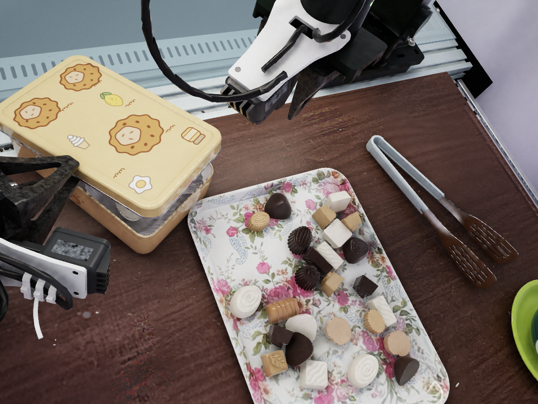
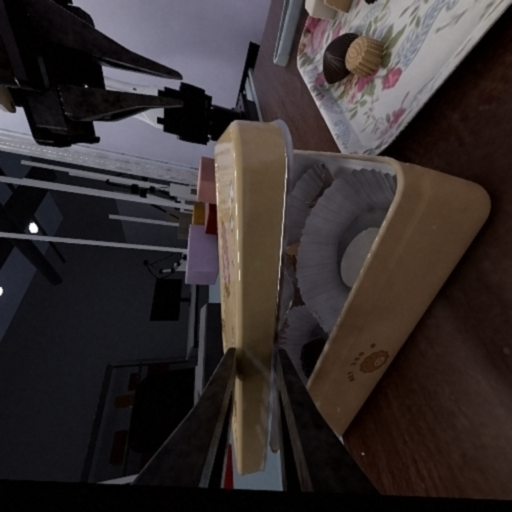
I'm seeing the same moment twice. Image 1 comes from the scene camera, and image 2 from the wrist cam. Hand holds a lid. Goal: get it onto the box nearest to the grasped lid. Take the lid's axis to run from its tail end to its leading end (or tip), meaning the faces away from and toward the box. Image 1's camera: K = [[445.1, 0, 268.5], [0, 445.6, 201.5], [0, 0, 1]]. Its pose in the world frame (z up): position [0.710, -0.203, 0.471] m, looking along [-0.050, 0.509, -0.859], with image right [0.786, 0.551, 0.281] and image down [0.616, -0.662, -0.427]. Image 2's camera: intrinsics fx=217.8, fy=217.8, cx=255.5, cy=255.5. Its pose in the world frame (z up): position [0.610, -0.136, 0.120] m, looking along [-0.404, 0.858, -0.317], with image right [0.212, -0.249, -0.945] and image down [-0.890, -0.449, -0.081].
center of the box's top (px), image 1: [114, 147]
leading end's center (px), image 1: [112, 135]
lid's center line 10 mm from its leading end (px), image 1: [111, 128]
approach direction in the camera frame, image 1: [-0.28, 0.43, 0.86]
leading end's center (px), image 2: [249, 295]
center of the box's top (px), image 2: [279, 294]
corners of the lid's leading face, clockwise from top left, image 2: [236, 142], [300, 109], [266, 483], [238, 339]
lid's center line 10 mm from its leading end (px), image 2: [235, 297]
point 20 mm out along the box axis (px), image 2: [252, 294]
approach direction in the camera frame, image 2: [0.95, 0.08, 0.32]
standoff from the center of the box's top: 21.5 mm
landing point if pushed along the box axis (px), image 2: [278, 296]
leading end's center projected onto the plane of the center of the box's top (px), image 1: [113, 146]
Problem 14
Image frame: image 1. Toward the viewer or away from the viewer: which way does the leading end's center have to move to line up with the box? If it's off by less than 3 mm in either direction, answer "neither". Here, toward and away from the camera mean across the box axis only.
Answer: neither
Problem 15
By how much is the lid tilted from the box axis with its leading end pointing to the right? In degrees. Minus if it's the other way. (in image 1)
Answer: 6
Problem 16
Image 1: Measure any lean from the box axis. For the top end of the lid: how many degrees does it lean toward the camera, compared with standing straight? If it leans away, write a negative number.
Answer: -9°
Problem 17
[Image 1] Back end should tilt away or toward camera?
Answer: toward
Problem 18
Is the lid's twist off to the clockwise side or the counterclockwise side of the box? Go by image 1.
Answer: counterclockwise
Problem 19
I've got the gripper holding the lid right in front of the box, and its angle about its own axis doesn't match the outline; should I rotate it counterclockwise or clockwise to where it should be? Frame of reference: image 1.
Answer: Rotate it 3° clockwise.
